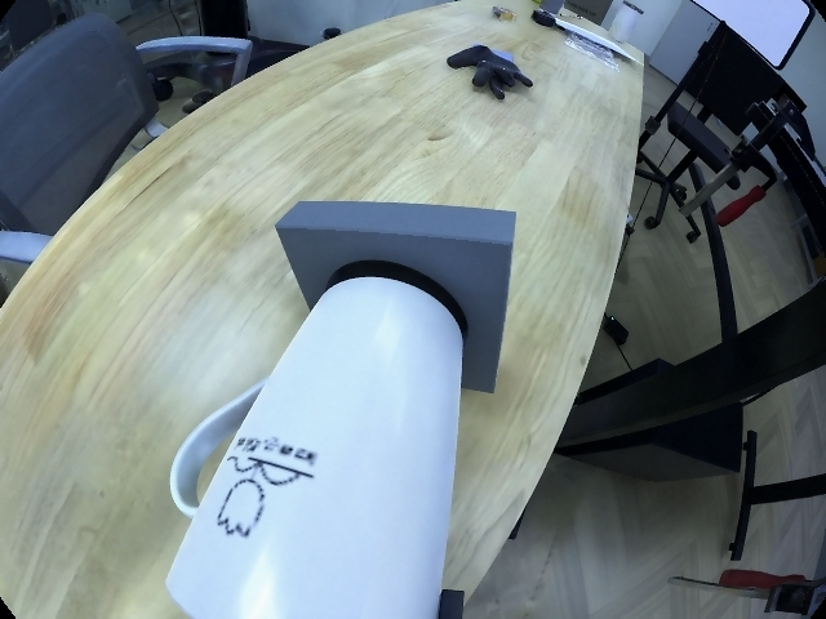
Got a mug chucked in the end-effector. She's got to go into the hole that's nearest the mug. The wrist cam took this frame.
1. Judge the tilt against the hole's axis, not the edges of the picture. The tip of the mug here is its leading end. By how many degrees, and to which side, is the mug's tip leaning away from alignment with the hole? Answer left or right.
4.9 degrees, left

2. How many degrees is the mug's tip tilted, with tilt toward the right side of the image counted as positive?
-4.9°

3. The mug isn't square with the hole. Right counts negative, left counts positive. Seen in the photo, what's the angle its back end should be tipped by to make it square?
4.9°

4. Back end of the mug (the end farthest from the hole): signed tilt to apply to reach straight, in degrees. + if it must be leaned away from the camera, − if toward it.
3.3°

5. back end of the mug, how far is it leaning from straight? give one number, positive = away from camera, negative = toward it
-3.3°

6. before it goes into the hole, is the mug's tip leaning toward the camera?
no
